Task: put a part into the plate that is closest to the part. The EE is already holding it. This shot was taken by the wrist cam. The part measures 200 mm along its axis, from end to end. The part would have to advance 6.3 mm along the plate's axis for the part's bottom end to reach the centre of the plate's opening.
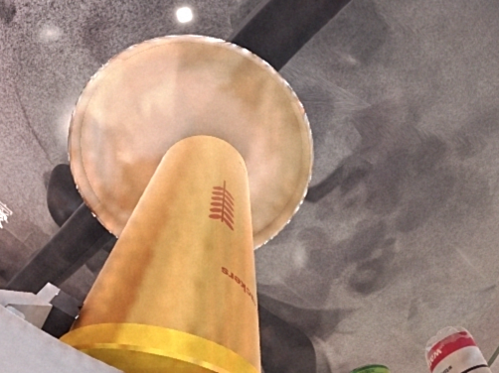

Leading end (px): (203, 176)
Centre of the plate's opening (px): (184, 164)
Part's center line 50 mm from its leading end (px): (196, 206)
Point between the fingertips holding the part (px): (160, 356)
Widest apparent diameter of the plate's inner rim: 240 px
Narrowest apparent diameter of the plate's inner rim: 219 px
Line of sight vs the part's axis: 23°
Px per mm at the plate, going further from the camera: 1.2
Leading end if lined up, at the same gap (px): (183, 167)
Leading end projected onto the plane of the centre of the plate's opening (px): (204, 173)
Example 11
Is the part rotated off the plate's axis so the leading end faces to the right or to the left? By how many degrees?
Left, 1°
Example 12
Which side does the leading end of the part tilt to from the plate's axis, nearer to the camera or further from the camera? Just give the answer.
Further
